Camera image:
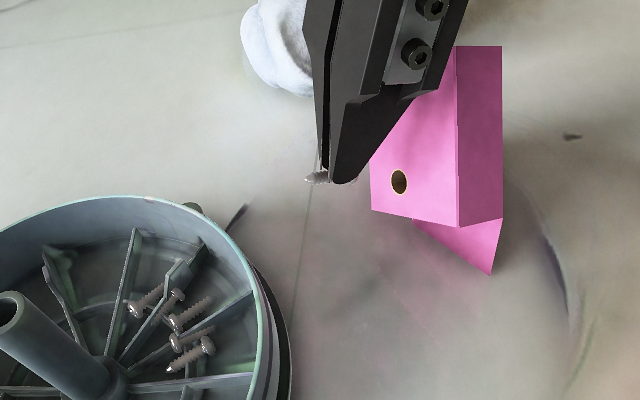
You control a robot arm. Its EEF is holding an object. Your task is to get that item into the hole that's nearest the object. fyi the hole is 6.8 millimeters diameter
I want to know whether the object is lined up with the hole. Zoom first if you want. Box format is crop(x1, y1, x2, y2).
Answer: crop(260, 70, 430, 240)
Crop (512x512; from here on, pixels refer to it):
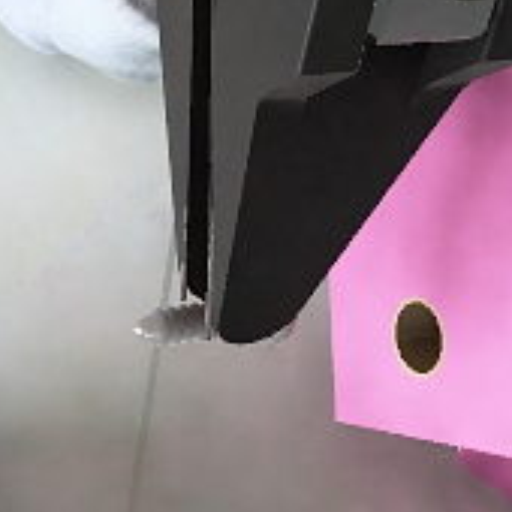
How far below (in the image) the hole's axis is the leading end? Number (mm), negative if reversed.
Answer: -4
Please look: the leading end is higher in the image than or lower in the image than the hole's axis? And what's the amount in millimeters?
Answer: higher, 4 mm
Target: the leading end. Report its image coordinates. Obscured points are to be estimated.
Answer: (283, 310)
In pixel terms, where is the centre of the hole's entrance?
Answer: (418, 337)
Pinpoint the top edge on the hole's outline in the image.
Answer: (412, 301)
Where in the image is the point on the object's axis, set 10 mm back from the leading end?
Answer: (187, 323)
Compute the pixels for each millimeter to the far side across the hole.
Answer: 6.8
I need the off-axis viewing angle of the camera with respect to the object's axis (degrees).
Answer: 56 deg
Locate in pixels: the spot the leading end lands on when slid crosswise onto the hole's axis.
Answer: (282, 359)
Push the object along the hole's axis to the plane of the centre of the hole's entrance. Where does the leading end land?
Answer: (420, 290)
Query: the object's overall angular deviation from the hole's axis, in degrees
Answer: 1 deg
